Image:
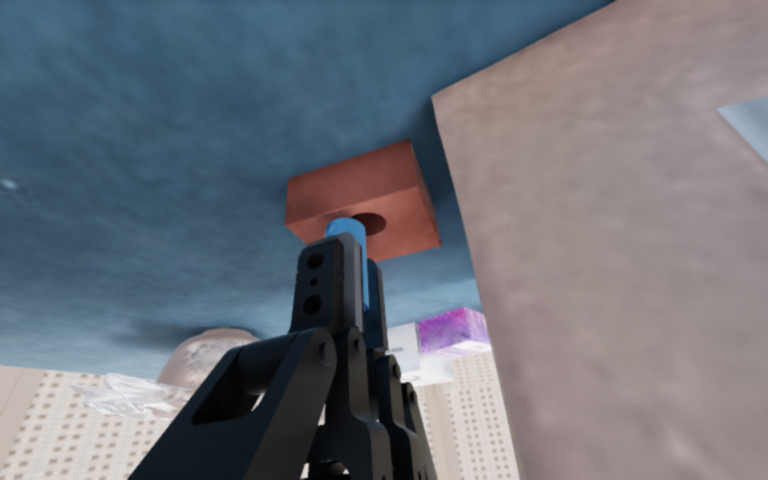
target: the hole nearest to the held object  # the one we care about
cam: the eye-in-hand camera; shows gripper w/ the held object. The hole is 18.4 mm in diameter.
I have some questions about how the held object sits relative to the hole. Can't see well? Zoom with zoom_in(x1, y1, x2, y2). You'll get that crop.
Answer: zoom_in(280, 170, 410, 300)
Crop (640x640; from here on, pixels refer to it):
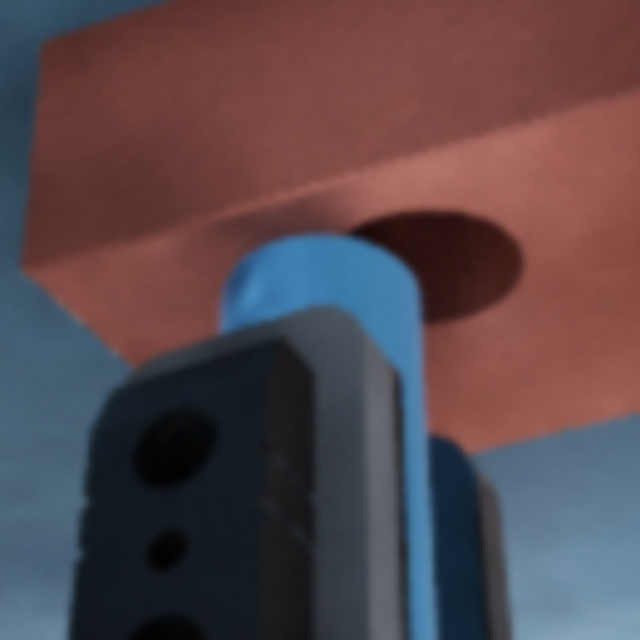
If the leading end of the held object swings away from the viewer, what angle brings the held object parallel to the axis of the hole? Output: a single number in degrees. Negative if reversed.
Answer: -5
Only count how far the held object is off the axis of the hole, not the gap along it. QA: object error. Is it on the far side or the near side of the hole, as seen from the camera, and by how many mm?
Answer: Near side, 1.9 mm
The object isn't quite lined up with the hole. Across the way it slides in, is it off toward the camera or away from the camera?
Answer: toward
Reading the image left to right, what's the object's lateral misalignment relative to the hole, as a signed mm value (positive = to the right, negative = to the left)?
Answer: -9.2 mm
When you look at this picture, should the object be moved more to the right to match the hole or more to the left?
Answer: right
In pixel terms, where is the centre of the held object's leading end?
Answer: (321, 296)
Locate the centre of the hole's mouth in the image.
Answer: (423, 270)
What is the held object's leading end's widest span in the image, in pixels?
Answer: 197
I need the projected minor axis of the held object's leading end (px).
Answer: 123
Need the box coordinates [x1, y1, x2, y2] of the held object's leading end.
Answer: [221, 231, 419, 354]
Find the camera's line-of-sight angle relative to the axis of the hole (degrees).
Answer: 56
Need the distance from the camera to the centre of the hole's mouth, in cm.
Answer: 14.2 cm
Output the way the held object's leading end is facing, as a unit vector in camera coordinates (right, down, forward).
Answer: [-0.07, -0.80, 0.60]
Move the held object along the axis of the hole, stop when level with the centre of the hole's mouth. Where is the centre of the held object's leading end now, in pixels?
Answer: (320, 263)
